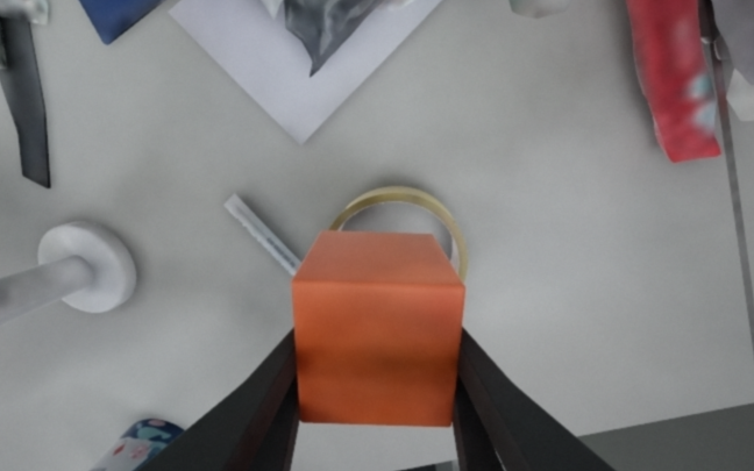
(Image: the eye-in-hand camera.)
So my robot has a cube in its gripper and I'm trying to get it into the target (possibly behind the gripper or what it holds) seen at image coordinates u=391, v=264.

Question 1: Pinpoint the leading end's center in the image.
(375, 286)

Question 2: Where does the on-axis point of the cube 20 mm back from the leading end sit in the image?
(374, 309)

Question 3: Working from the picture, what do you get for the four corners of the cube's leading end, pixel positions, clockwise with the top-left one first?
(318, 229), (434, 232), (426, 337), (321, 334)

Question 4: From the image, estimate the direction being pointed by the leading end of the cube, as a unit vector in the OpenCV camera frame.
[0.02, -0.29, 0.96]

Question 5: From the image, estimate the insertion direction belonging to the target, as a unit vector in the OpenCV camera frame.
[0.12, -0.29, 0.95]

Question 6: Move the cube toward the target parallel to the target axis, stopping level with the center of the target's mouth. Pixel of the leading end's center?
(384, 248)

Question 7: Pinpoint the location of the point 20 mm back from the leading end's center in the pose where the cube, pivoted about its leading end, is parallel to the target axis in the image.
(369, 309)

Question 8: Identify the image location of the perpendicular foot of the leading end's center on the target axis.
(383, 305)

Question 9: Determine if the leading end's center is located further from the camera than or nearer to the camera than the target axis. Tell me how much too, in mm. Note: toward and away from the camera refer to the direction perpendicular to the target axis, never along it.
8.4 mm nearer

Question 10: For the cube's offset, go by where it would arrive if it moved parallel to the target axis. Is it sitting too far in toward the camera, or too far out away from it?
Too far in toward the camera

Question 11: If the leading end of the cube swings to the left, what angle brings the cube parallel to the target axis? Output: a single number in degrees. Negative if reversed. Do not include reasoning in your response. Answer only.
-6

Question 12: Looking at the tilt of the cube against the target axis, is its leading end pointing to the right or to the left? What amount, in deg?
6 deg left
